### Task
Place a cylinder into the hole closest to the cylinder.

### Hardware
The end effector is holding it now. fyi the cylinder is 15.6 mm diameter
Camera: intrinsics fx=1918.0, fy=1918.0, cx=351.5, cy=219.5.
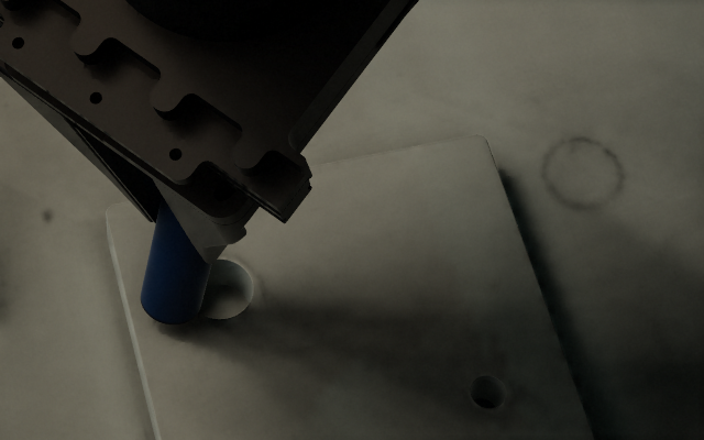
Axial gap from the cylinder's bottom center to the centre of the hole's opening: 3.4 mm

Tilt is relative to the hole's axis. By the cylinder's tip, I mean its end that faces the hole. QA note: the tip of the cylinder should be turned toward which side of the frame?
Right

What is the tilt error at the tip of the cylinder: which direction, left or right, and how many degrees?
Left, 8°
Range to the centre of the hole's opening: 49.5 cm
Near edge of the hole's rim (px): (219, 318)

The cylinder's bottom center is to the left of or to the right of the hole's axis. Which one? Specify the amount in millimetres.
12.4 mm left

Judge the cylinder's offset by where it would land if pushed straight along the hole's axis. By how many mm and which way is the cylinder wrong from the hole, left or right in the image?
12.4 mm left
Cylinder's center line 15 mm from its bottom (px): (179, 265)
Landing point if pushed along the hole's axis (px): (170, 306)

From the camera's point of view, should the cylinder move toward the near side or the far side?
Toward the far side.

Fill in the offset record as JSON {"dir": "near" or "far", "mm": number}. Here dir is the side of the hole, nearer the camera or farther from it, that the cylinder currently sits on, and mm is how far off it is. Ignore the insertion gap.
{"dir": "near", "mm": 5.5}
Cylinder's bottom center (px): (170, 300)
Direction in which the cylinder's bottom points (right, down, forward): [-0.21, 0.61, 0.76]

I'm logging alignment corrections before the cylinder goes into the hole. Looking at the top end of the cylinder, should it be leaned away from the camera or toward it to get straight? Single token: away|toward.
toward

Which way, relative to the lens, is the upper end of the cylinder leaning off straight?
Away from the lens
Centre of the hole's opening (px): (219, 288)
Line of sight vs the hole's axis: 28°
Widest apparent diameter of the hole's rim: 67 px
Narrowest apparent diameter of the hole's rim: 59 px
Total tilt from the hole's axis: 12°
